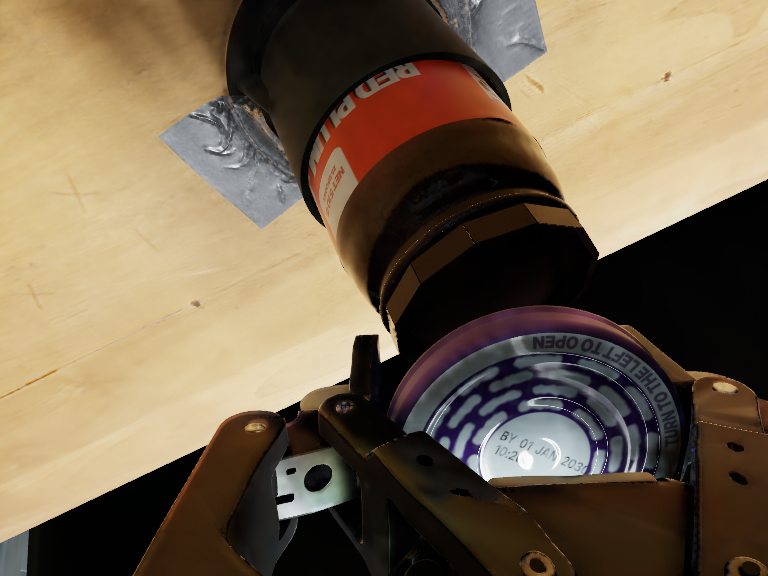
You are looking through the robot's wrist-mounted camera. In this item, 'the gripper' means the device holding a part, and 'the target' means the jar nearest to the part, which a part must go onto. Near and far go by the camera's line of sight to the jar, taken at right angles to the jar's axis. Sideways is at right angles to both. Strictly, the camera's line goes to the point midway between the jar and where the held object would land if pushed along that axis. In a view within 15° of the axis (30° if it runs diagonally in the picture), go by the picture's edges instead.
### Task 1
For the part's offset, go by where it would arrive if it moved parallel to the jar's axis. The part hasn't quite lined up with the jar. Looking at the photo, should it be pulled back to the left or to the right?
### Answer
It should be pulled back to the right.

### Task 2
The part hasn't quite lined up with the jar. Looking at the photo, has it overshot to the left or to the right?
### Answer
It has overshot to the left.

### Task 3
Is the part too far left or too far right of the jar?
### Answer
left

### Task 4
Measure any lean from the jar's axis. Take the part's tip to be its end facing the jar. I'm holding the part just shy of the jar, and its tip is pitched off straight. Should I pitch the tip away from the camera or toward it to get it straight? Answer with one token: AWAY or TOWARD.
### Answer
TOWARD

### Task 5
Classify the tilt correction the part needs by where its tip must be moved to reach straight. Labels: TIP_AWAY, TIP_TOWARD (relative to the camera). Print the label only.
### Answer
TIP_TOWARD
